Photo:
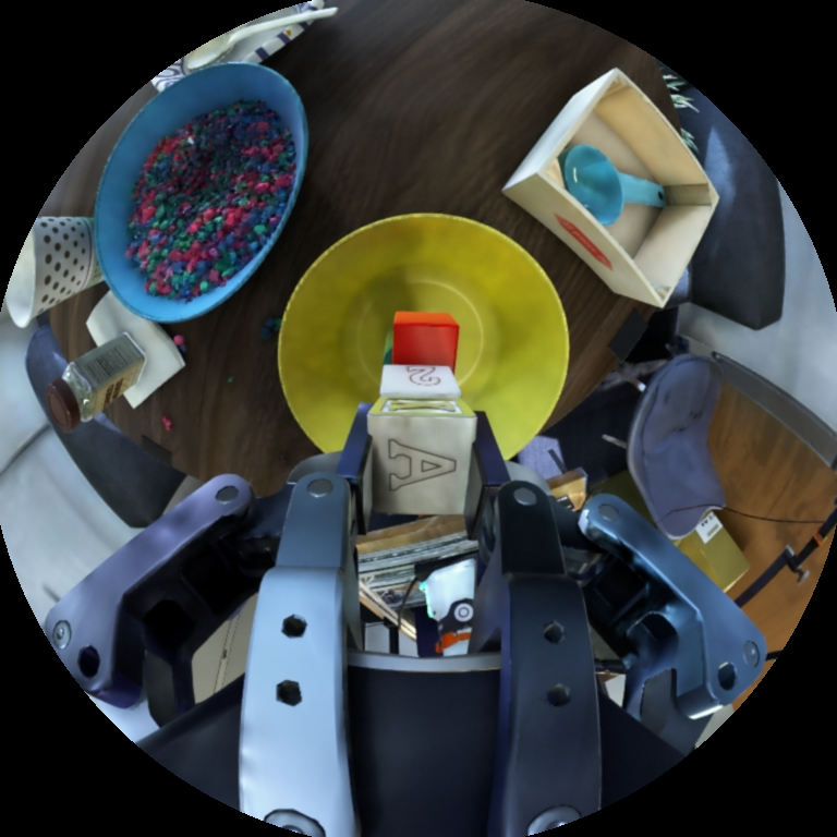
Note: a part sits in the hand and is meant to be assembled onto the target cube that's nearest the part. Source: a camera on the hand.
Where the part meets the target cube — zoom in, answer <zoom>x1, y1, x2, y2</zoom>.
<zoom>340, 400, 510, 570</zoom>
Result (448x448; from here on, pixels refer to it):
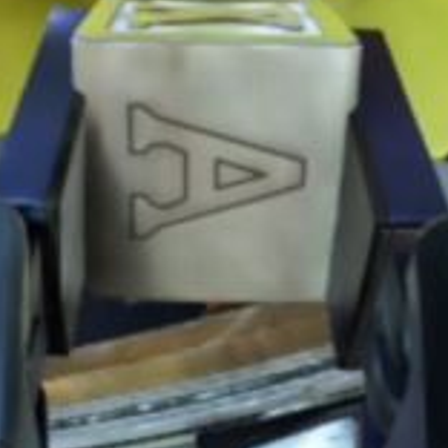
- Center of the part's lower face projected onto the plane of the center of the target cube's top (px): (208, 75)
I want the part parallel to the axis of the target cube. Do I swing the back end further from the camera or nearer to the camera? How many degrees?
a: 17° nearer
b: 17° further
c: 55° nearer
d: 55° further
b
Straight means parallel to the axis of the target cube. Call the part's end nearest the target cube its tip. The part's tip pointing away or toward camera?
away
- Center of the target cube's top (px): (208, 72)
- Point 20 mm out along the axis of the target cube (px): (218, 158)
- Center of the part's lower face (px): (210, 99)
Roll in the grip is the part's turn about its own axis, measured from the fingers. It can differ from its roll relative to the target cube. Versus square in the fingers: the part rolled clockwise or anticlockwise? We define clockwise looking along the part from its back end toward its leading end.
Anticlockwise
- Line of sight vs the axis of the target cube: 33°
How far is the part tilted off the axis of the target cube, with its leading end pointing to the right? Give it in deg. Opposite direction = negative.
1
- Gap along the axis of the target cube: 6.2 mm
